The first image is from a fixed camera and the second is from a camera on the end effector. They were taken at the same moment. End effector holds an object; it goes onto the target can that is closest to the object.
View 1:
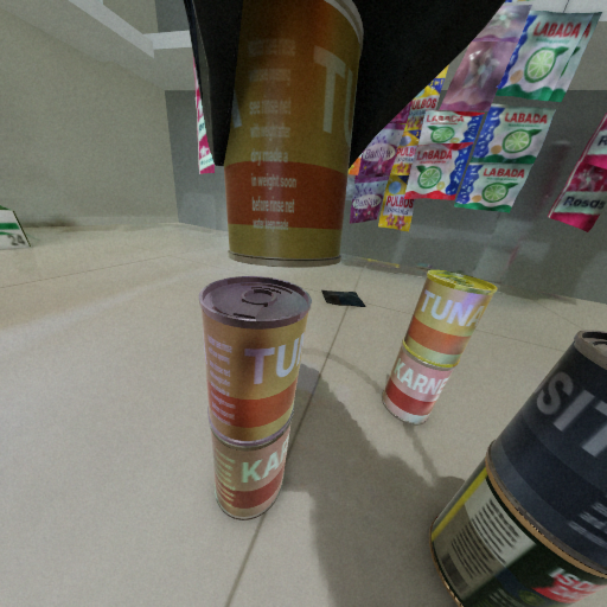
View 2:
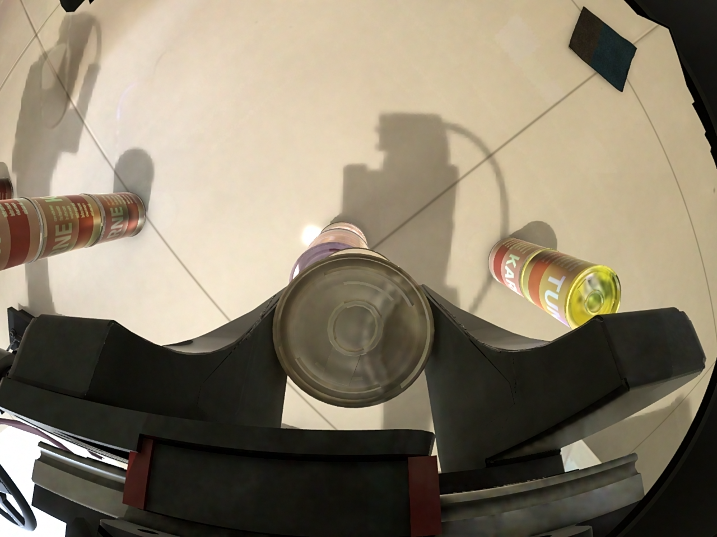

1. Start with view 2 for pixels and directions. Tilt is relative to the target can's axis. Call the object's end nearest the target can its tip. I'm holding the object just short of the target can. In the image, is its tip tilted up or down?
Down
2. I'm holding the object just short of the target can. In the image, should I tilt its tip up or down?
Up
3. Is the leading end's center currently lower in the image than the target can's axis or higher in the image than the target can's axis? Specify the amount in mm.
Lower, 1 mm
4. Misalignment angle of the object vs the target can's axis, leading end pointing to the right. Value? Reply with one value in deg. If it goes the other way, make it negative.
1
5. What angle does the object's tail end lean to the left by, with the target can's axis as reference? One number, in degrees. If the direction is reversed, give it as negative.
1
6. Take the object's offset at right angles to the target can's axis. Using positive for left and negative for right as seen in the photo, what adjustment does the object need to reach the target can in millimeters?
+13 mm
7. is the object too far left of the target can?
no
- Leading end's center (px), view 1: (285, 257)
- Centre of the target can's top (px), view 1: (258, 293)
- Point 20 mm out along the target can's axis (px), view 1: (260, 253)
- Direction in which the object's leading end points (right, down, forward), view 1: [-0.05, 0.94, 0.34]
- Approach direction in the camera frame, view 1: [-0.13, 0.90, 0.41]
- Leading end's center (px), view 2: (355, 296)
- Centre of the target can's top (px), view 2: (333, 287)
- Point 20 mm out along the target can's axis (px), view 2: (331, 296)
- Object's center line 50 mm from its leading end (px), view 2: (354, 317)
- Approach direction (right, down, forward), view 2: [-0.01, -0.20, 0.98]
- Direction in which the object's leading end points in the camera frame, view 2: [0.00, -0.09, 1.00]
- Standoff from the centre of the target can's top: 18 mm
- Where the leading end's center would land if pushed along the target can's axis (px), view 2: (355, 288)
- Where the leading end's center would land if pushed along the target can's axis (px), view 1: (282, 291)
